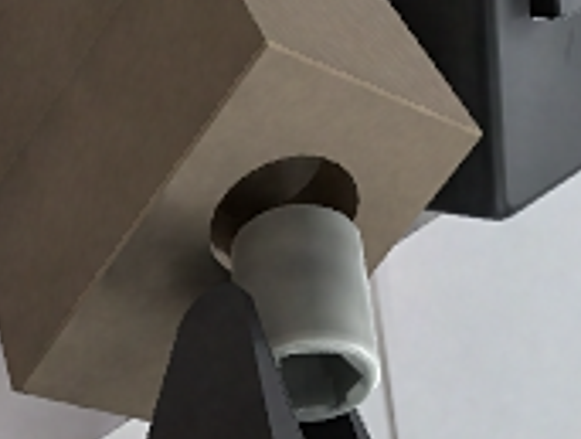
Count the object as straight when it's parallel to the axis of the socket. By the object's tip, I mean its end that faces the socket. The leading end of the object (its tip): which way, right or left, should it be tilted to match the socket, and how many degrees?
Left, 16.0°
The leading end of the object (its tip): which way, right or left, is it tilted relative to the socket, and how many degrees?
Right, 16.0°
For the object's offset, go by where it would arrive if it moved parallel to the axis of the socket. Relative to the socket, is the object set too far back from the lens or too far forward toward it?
Too far back from the lens, 1.7 mm.
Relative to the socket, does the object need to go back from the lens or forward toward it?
Forward toward the lens, 1.7 mm.
